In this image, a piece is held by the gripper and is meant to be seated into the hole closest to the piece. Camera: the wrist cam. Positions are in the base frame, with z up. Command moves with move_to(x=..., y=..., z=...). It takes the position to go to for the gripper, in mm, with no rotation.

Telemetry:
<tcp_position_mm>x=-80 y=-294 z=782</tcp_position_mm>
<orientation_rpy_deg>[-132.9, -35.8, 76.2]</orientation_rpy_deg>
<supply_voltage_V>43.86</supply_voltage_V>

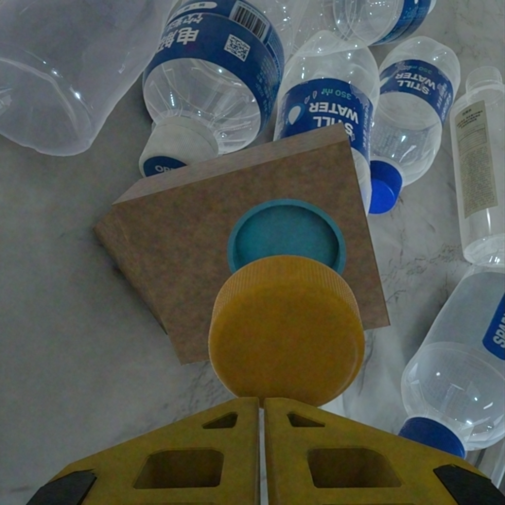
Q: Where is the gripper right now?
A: x=-80 y=-294 z=782

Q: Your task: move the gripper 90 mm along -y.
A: move_to(x=-80, y=-384, z=782)
